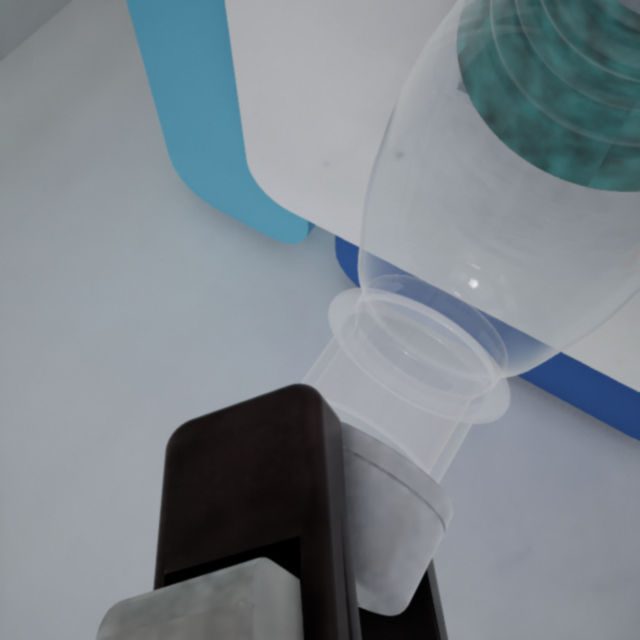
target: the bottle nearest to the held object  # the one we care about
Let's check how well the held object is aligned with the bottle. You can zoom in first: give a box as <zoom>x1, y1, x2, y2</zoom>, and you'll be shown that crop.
<zoom>210, 290, 490, 570</zoom>
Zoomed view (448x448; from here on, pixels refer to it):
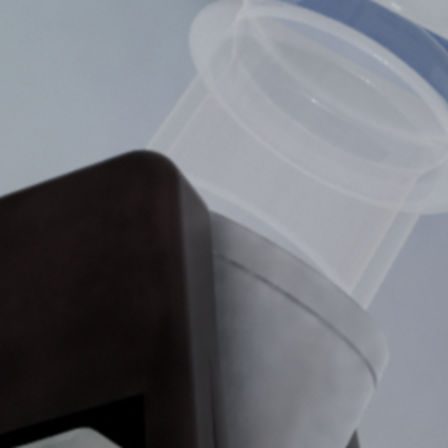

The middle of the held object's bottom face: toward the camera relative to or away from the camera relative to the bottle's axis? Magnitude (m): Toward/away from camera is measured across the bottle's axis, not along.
0.000 m

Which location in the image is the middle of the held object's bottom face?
[226, 276]

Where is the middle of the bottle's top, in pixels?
[238, 251]

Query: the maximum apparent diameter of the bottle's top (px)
275 px

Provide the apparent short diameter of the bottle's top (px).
81 px

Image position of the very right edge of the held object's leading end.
[383, 363]

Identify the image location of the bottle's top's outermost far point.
[218, 282]

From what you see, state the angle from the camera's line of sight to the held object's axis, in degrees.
75°

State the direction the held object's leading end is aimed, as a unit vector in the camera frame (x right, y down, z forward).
[0.46, -0.79, 0.40]

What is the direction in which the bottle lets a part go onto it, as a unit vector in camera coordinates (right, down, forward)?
[0.54, -0.74, 0.40]

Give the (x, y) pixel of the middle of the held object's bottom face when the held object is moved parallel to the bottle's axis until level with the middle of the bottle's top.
[240, 254]

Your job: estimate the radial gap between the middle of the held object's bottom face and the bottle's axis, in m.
0.000 m
